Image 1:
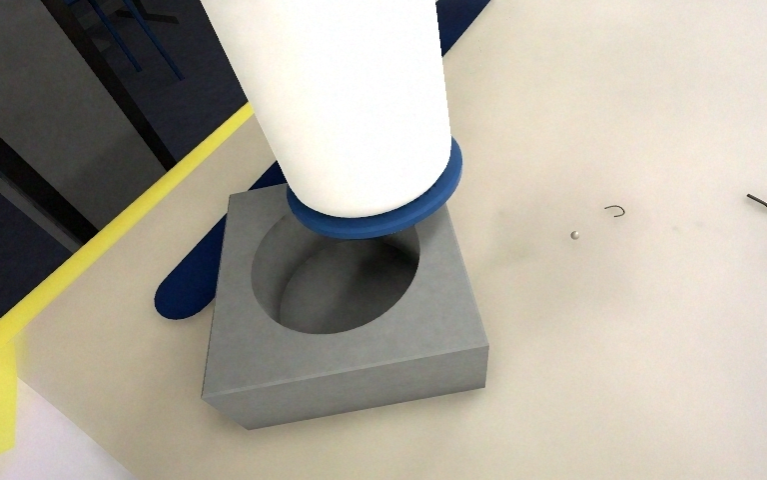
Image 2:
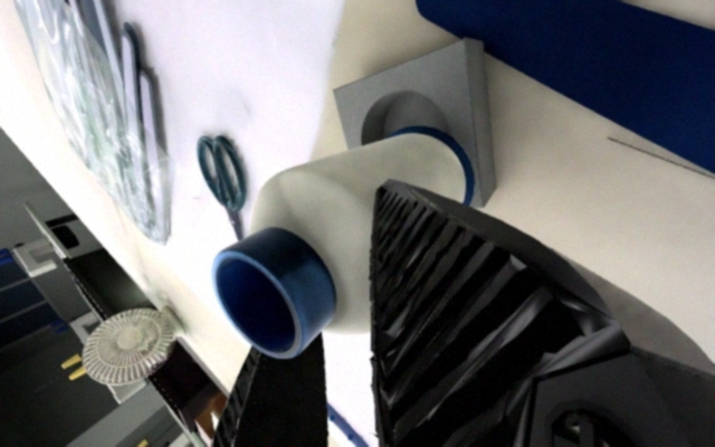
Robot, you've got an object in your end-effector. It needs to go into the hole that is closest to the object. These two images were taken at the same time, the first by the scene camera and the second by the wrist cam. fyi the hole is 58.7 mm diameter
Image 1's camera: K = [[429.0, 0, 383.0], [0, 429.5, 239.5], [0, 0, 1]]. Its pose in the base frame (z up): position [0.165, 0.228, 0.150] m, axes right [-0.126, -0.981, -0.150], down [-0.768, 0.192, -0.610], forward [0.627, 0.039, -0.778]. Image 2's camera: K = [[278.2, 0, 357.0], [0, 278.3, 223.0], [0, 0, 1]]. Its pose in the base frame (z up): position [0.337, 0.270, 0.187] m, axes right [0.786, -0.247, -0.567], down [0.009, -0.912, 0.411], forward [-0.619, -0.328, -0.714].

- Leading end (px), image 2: x=417, y=182
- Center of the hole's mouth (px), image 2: x=402, y=144
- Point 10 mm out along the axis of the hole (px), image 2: x=394, y=148
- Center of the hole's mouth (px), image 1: x=334, y=254
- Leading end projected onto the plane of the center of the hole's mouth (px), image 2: x=430, y=172
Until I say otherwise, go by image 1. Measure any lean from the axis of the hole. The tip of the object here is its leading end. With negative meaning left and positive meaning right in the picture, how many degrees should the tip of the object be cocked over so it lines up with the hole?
-1.7°
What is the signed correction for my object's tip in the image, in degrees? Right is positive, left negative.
-1.7°
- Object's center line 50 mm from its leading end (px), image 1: x=328, y=16
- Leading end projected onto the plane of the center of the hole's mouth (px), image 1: x=382, y=212
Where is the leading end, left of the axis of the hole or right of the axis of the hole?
Right
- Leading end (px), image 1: x=373, y=175
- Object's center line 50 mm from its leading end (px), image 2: x=376, y=214
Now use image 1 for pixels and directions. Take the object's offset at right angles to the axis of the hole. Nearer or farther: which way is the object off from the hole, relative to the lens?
Farther
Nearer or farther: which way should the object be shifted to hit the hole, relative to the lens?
Nearer
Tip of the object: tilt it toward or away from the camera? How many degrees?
Away, 6.1°
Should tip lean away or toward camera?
away
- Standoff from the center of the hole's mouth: 19 mm
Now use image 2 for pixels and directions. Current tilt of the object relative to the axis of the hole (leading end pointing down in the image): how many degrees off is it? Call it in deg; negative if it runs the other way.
0.4
